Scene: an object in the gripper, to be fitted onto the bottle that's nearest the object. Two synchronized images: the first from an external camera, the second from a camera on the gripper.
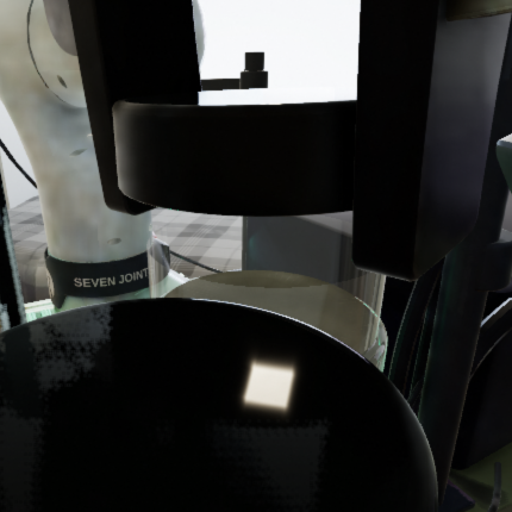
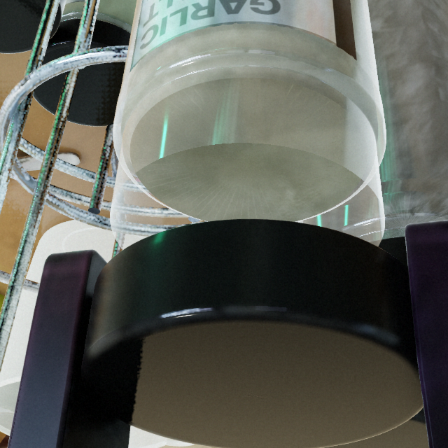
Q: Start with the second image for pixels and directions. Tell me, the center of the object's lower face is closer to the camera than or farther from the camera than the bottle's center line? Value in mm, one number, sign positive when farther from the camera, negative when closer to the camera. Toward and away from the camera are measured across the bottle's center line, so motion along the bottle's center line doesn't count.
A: 2.0
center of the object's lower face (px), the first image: (262,178)
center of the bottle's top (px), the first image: (260,307)
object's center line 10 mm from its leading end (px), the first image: (263,111)
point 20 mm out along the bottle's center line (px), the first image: (264,198)
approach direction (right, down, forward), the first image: [0.03, 0.92, 0.39]
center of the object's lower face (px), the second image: (256,307)
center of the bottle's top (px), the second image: (247,161)
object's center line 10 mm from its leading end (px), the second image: (255,377)
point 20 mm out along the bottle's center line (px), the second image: (244,274)
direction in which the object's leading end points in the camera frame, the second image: [0.04, -0.75, 0.66]
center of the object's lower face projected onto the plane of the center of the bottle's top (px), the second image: (259,170)
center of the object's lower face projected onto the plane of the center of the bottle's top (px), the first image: (258,314)
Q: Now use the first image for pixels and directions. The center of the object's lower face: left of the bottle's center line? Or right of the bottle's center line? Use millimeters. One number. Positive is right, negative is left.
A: -0.4
